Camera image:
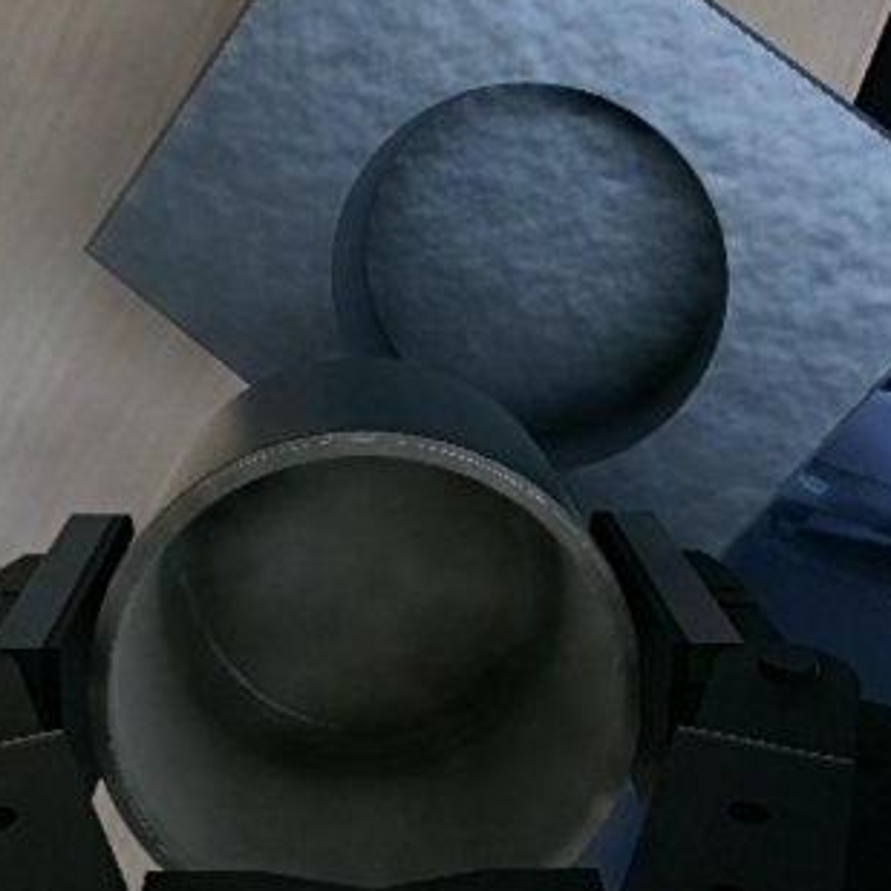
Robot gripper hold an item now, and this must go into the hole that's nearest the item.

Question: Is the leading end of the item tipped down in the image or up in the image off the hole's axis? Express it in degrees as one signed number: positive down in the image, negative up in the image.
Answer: 1
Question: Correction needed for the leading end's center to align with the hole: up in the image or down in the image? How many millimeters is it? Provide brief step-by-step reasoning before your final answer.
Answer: Leading end at [360, 561], hole at [522, 283]
Gap along the axis ≈ 32.1 mm
Pushed straight in, it lands at [410, 482]
Its miss has a component of 205.9 px down in the image
Scale that way ≈ 6.43 px/mm
Offset = 205.9 / 6.43 = 32.0 mm
Final answer: Up, 32.0 mm
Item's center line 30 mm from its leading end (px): [363, 664]
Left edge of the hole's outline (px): [330, 275]
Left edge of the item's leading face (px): [149, 560]
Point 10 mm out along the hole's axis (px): [513, 295]
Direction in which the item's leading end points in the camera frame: [0.00, -0.18, 0.98]
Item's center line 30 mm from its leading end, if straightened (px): [294, 665]
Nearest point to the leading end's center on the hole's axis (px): [491, 328]
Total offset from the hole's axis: 36.0 mm
